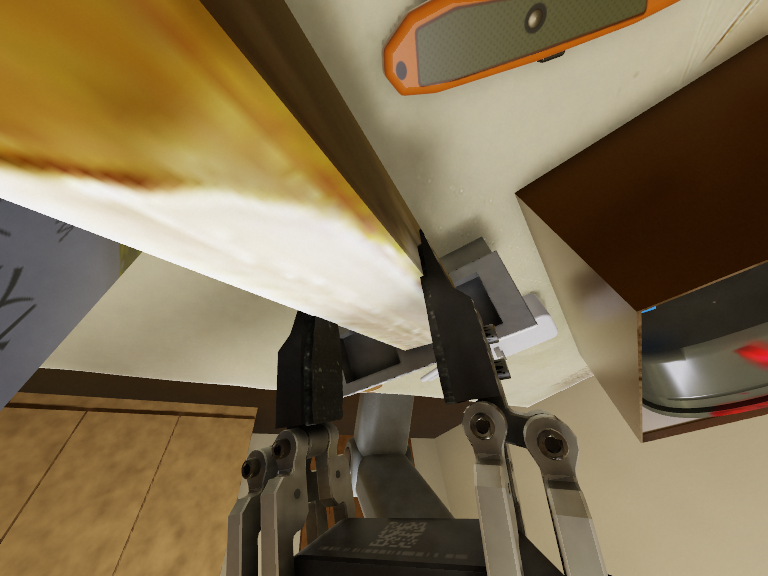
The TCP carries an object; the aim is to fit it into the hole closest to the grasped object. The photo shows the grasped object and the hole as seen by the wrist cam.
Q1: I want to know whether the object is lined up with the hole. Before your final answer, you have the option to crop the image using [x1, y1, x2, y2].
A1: [140, 110, 550, 520]
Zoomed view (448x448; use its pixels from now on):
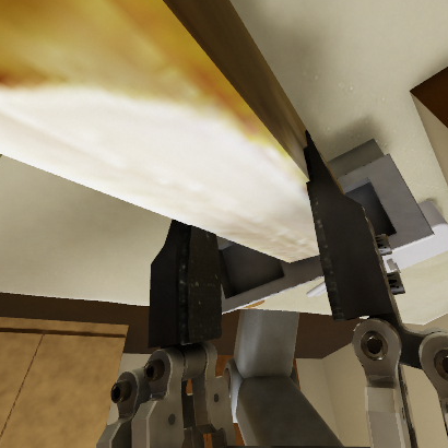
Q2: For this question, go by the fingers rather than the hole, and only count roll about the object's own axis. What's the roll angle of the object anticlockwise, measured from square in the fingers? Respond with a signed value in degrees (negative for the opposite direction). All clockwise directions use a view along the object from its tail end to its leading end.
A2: 2
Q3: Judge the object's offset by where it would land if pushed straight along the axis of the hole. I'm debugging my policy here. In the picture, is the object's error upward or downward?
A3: Downward
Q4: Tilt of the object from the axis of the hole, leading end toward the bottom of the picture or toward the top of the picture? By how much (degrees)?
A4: down, 8°
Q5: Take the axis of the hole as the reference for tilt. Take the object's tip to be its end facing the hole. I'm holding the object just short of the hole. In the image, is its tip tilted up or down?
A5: Down
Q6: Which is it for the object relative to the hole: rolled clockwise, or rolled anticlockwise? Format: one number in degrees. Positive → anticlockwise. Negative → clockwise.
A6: -6
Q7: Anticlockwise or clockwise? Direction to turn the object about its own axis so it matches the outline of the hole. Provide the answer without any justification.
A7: anticlockwise
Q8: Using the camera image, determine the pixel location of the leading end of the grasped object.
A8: (316, 226)
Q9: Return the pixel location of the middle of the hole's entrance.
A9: (344, 219)
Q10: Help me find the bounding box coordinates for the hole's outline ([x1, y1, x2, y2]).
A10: [299, 176, 396, 262]
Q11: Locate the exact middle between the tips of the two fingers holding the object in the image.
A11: (245, 155)
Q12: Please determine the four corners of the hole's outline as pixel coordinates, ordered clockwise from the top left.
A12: (299, 208), (368, 176), (396, 233), (320, 262)
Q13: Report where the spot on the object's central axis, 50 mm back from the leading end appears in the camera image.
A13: (287, 202)
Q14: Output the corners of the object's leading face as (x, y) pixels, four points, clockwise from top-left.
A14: (279, 213), (344, 191), (360, 243), (289, 262)
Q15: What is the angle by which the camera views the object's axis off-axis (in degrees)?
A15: 22°
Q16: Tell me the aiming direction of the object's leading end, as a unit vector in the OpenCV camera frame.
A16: [0.44, 0.34, 0.83]
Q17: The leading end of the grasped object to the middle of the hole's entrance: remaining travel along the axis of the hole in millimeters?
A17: Can't tell exactly when looking along the axis: about 0 to 19 mm. A side view would settle it.
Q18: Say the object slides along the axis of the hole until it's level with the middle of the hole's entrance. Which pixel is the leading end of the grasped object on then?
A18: (318, 227)
